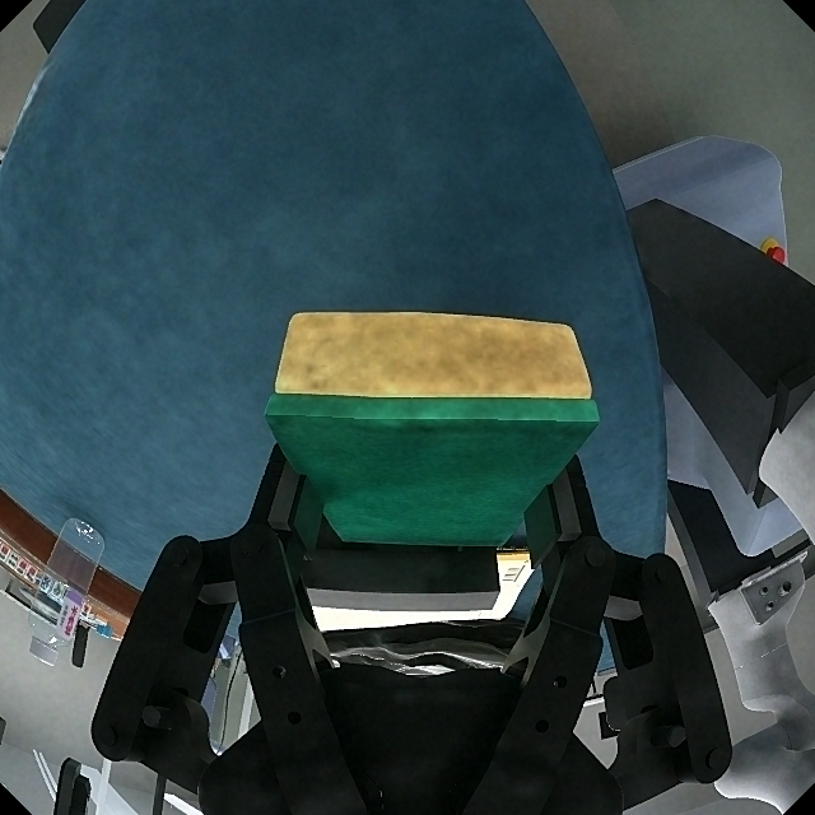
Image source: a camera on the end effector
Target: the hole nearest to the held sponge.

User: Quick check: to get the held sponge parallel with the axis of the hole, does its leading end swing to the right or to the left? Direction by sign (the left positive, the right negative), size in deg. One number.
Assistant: +1
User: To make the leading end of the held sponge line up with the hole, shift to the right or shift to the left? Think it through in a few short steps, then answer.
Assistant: Leading end at (422, 516), hole at (378, 520)
Gap along the axis ≈ 4.9 mm
Pushed straight in, it lands at (422, 522)
Its miss has a component of 44.3 px to the right
Scale that way ≈ 2.3 px/mm
Offset = 44.3 / 2.3 = 19.3 mm
So: Left
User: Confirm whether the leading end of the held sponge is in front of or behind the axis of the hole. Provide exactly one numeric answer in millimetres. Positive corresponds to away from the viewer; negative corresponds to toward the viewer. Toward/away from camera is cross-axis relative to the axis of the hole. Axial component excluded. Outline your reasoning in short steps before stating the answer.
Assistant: Leading end at (422, 516), hole at (378, 520)
Gap along the axis ≈ 4.9 mm
Pushed straight in, it lands at (422, 522)
Its miss has a component of 6.7 px toward the viewer
Scale that way ≈ 1.91 px/mm
Offset = 6.7 / 1.91 = 3.5 mm
So: -3.5
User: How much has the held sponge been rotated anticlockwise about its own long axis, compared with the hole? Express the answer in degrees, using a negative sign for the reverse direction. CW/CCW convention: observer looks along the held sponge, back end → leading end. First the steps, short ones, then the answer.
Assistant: Across its leading end, its midline runs from (344, 513) to (501, 517)
Matched to the hole, that would run from (344, 514) to (501, 515)
So it's rolled about 1° clockwise
So: -1
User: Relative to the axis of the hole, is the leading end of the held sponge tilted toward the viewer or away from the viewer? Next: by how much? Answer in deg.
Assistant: 16° away
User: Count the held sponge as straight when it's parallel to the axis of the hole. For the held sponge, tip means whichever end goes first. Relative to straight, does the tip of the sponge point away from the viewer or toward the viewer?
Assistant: away
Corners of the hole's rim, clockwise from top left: (306, 489), (458, 491), (462, 551), (292, 546)
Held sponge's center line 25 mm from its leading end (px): (423, 496)
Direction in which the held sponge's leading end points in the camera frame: [0.02, 0.55, 0.83]
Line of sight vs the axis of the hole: 33°
